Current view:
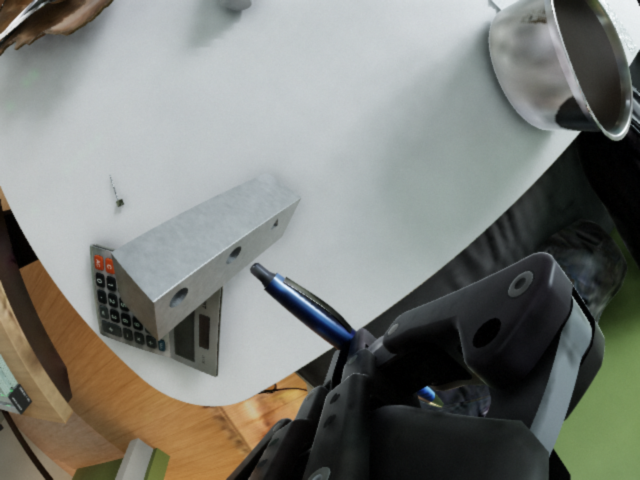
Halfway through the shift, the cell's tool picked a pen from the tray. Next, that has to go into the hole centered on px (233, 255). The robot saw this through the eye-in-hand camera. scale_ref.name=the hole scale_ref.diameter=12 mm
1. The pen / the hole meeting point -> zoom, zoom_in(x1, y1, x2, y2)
zoom_in(160, 160, 330, 330)
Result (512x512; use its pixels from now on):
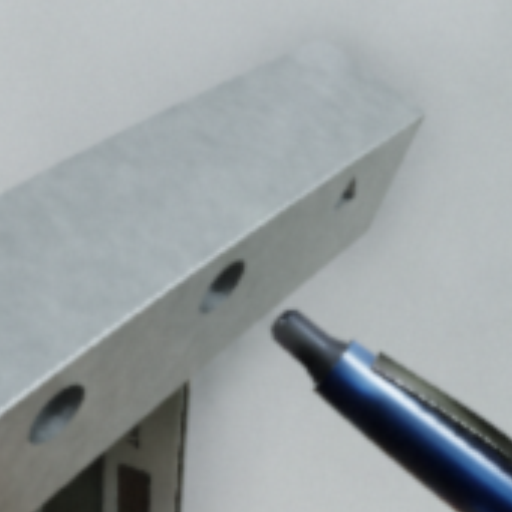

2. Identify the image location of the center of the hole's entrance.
(222, 287)

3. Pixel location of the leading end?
(277, 317)

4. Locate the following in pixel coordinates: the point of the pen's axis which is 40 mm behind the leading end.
(477, 478)

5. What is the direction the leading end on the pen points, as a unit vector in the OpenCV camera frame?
[-0.76, -0.64, -0.11]

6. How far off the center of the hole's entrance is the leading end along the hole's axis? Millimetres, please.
16 mm

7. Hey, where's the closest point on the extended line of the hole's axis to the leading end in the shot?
(290, 343)

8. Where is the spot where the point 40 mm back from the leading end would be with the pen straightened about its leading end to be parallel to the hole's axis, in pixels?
(489, 481)

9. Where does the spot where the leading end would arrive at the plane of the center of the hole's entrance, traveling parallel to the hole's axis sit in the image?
(200, 254)

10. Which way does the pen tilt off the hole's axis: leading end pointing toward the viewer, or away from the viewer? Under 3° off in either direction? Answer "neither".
Toward

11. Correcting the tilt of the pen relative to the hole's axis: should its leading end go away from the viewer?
Yes

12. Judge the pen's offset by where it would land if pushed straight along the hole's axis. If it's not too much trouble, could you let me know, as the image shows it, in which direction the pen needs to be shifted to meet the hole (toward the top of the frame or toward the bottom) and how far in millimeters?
Toward the bottom of the frame, 2 mm

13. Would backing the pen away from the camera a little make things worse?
No

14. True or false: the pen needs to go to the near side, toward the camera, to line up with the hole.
False

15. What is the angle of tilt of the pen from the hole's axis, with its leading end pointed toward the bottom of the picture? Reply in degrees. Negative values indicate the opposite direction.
-1
